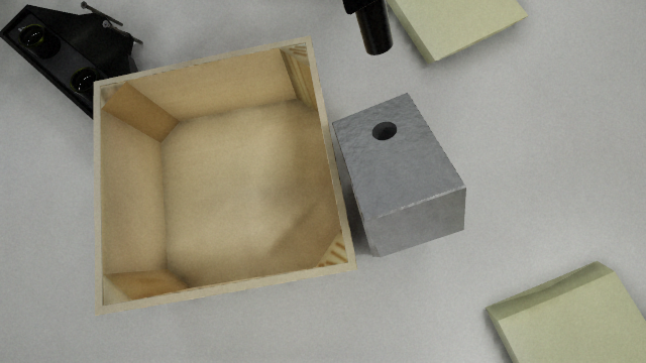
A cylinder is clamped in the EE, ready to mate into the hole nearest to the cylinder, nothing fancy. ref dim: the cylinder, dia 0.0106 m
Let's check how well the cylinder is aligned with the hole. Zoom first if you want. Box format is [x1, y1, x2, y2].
[270, 0, 490, 220]
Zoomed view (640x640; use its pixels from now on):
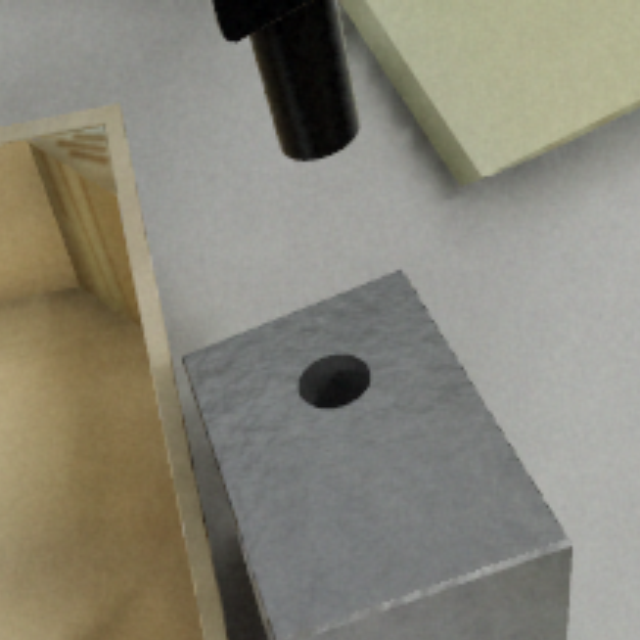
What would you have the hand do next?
Shift the cylinder 5.5 mm to the left and 9.4 mm toward the viewer. Then guide it straight in.
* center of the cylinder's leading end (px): (320, 135)
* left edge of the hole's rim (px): (298, 390)
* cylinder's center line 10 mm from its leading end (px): (303, 64)
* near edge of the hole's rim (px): (339, 407)
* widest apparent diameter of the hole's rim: 74 px
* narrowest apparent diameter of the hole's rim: 52 px
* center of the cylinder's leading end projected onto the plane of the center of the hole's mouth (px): (359, 330)
